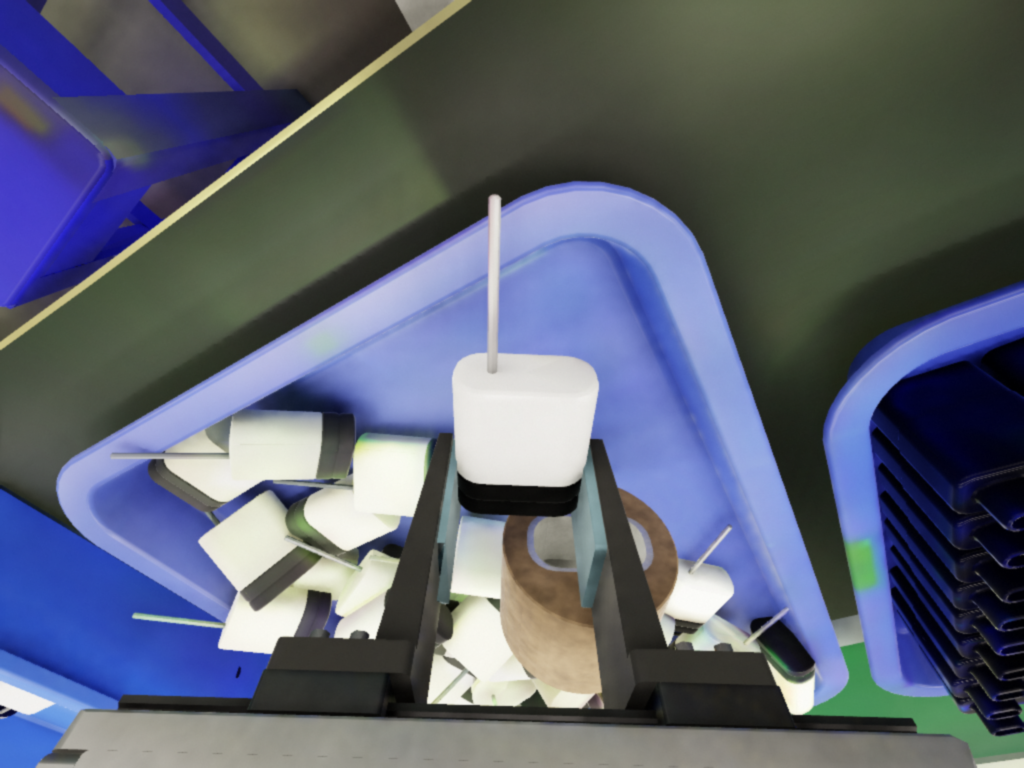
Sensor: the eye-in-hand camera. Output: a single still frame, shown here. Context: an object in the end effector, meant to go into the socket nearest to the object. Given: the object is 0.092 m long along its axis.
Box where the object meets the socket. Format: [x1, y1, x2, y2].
[260, 90, 880, 710]
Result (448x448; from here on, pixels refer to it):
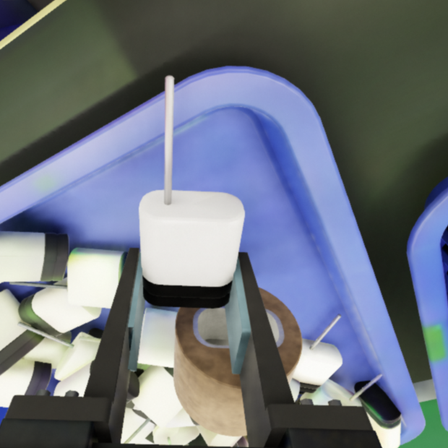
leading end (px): (186, 289)
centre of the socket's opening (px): (237, 326)
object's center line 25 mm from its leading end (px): (189, 247)
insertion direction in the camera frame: [-0.04, 0.82, 0.57]
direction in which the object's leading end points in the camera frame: [-0.04, 0.82, 0.57]
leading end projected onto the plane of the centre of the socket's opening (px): (184, 328)

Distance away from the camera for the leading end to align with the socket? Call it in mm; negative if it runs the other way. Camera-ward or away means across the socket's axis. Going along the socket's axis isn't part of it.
+6.7
